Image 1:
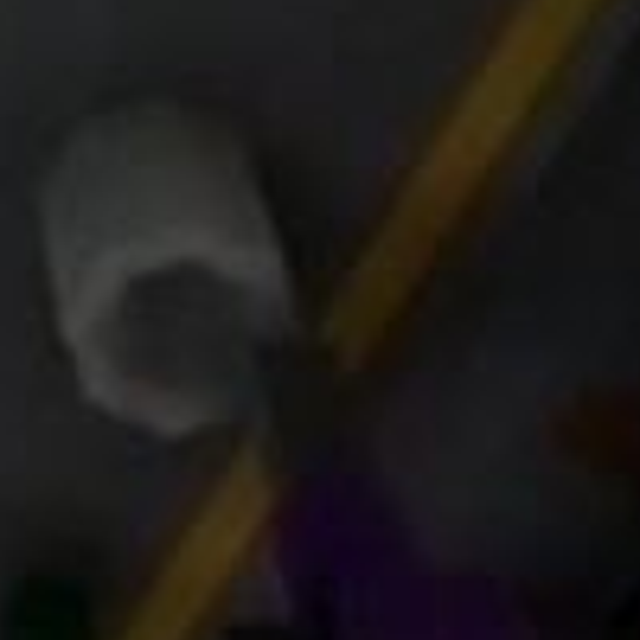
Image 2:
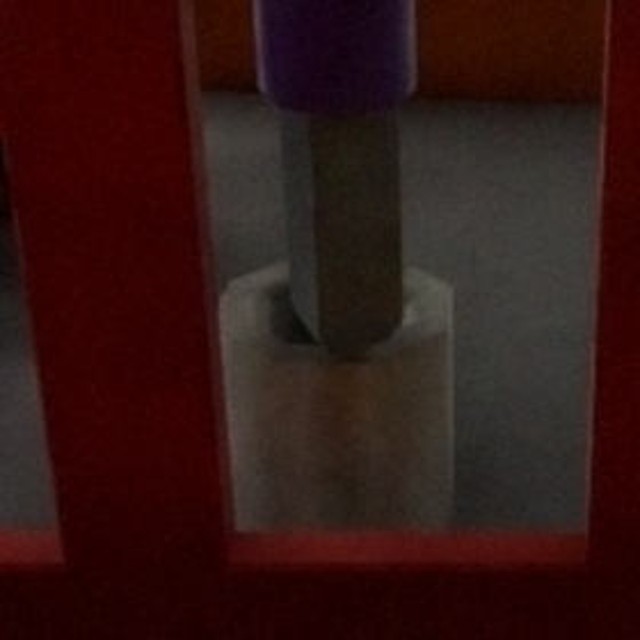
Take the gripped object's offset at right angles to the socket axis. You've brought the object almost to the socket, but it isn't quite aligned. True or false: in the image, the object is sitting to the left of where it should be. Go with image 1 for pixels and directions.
False
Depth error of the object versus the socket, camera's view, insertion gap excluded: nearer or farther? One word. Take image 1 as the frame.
farther
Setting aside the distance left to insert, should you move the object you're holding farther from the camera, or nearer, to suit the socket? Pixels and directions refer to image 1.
Nearer
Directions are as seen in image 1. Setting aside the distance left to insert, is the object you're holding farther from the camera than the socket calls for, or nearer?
Farther
